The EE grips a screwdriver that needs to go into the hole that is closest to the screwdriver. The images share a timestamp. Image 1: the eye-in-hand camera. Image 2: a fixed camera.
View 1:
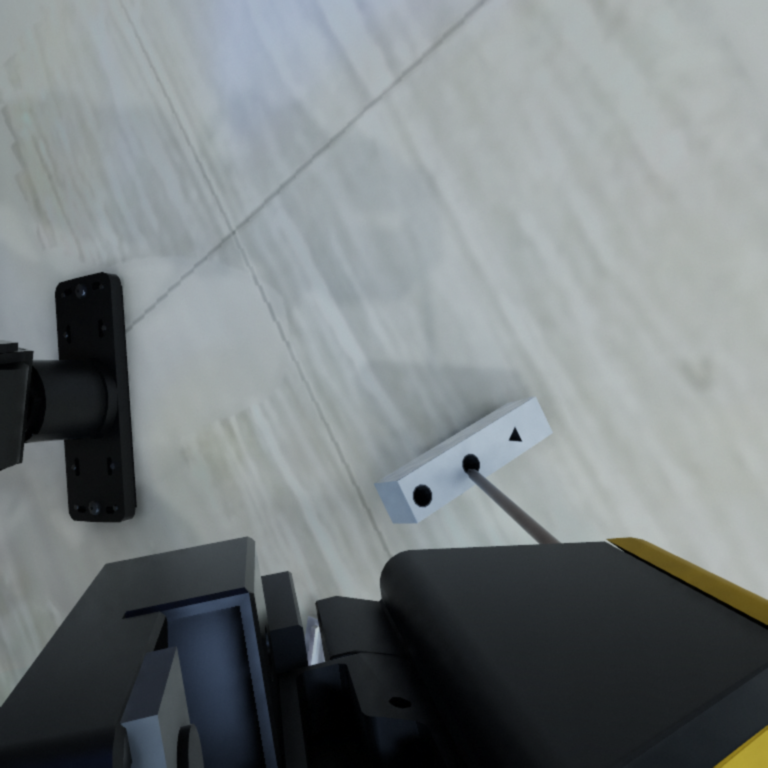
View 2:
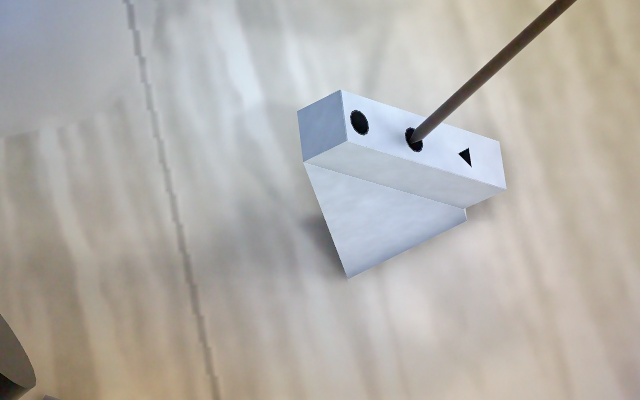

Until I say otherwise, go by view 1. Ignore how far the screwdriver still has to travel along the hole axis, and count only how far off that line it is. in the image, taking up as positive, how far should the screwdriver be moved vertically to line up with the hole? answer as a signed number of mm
+3 mm
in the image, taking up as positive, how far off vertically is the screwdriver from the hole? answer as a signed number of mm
-3 mm
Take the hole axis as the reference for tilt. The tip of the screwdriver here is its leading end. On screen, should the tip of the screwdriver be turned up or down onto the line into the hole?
down
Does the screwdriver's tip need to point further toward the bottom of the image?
Yes
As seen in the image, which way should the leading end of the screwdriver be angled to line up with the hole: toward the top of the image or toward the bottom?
bottom
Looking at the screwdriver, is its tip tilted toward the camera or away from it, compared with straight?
away
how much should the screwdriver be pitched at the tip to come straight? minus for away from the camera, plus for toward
+23°
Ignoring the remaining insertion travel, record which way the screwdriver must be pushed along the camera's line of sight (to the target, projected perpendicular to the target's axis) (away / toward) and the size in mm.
Away, 2 mm
